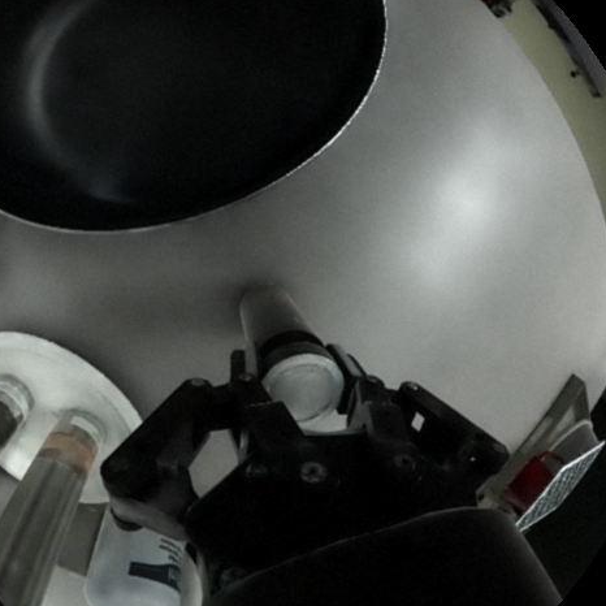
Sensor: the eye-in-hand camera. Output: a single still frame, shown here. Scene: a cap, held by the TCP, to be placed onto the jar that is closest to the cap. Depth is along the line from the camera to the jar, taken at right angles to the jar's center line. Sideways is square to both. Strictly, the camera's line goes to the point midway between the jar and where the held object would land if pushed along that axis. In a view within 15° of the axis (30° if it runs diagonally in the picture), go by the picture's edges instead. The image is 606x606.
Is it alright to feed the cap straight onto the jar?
Yes. It's lined up and straight, so push it straight on.
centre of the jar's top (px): (291, 365)
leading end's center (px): (296, 379)
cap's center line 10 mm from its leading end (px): (300, 391)
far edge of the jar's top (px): (302, 393)
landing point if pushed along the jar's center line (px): (290, 365)
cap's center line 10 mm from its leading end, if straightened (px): (301, 391)
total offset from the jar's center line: 0.5 mm
